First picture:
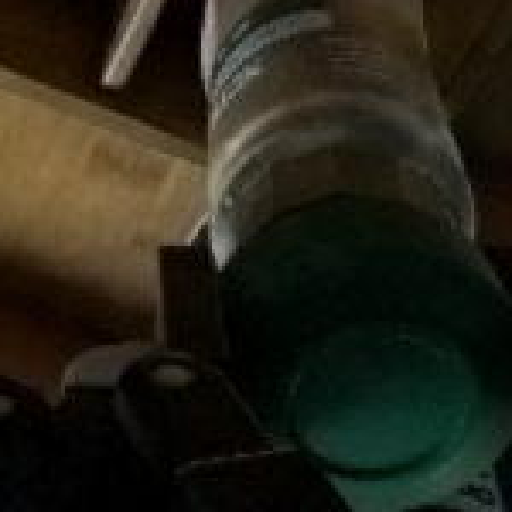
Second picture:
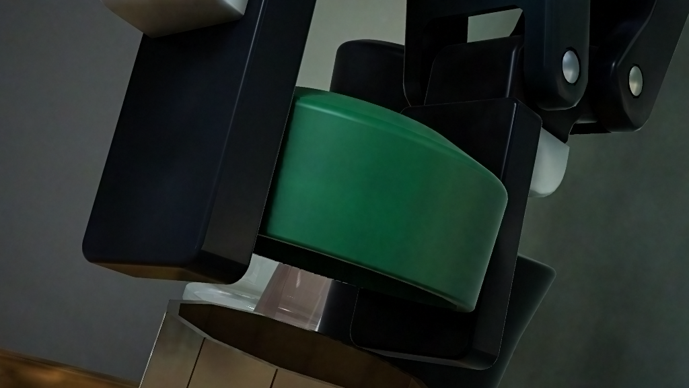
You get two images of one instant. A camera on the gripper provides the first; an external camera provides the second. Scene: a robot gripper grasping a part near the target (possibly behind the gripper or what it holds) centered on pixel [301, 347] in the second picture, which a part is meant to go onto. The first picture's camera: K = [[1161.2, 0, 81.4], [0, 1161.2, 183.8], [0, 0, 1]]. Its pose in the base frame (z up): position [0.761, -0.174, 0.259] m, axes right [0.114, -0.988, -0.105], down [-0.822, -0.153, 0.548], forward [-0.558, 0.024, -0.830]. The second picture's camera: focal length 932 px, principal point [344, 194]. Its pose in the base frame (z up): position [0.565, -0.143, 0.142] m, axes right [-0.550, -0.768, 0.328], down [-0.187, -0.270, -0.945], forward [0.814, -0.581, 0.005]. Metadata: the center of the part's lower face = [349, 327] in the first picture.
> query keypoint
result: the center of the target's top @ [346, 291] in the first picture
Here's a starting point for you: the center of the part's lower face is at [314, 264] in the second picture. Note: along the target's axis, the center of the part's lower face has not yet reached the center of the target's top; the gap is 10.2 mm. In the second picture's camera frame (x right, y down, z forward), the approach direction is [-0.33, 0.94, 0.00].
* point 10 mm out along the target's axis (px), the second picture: [328, 271]
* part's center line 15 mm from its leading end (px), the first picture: [369, 392]
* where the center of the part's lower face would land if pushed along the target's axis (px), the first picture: [343, 281]

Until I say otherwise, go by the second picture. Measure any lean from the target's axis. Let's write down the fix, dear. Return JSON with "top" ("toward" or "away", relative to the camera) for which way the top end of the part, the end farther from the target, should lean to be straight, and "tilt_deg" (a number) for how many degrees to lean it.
{"top": "toward", "tilt_deg": 8}

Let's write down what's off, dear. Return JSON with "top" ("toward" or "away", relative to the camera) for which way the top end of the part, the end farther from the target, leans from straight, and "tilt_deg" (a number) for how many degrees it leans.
{"top": "away", "tilt_deg": 8}
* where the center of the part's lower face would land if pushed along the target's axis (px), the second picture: [287, 341]
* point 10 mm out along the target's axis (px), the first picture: [352, 336]
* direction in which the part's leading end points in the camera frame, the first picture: [0.03, -0.44, 0.90]
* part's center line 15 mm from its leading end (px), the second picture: [350, 151]

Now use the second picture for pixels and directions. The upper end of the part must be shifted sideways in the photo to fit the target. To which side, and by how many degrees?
Right, 2°

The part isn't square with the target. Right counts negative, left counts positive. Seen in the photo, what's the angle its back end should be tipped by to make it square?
-2°
